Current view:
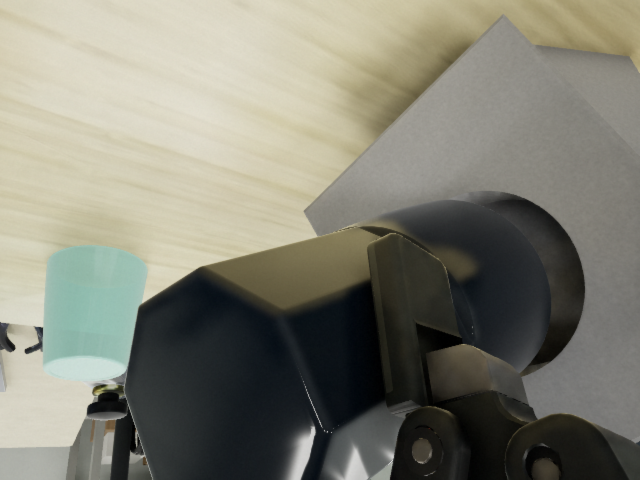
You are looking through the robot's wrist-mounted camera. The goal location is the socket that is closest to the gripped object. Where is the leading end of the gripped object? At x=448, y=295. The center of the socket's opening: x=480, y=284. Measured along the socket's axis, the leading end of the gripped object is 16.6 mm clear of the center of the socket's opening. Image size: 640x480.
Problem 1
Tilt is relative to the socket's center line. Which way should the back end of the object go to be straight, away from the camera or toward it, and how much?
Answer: Away from the camera, 2 degrees.
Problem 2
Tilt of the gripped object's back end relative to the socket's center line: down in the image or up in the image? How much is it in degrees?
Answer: 7° down
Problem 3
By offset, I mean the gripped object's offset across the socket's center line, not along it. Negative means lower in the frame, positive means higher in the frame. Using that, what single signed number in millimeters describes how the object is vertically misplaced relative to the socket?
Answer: -3.1 mm
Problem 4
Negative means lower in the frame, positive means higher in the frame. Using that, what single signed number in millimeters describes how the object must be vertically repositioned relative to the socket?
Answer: +3.1 mm
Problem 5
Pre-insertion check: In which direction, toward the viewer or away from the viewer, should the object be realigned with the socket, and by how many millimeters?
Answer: Toward the viewer, 7.7 mm
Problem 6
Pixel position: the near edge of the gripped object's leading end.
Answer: x=550, y=284
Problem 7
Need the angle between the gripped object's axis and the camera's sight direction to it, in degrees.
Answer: 22
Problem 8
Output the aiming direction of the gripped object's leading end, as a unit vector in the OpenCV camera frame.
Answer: [0.56, -0.07, 0.83]
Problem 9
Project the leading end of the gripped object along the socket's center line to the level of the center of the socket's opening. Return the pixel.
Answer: x=463, y=293
